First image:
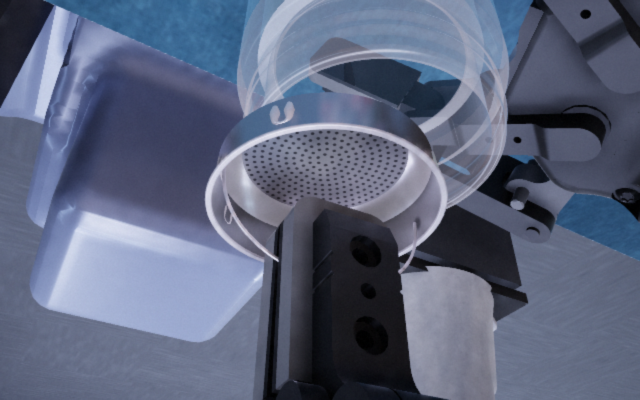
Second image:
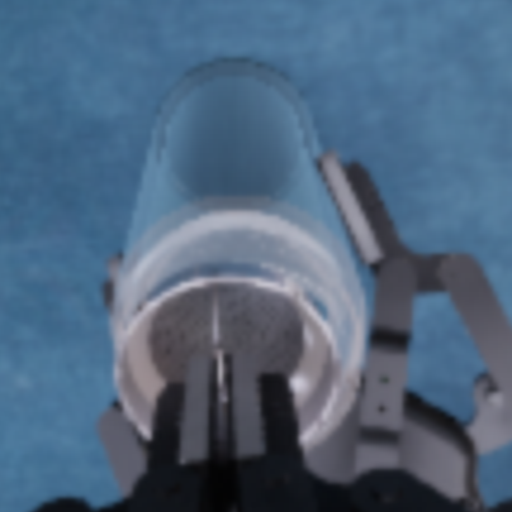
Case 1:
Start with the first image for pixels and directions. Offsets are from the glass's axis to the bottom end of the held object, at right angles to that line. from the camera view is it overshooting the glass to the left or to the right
to the left

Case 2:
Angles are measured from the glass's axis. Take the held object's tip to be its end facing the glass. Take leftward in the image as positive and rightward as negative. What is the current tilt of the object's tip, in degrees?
2°

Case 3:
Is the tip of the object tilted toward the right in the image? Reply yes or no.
no

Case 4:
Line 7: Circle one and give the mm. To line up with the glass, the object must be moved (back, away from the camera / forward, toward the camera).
Back, away from the camera, 4.6 mm
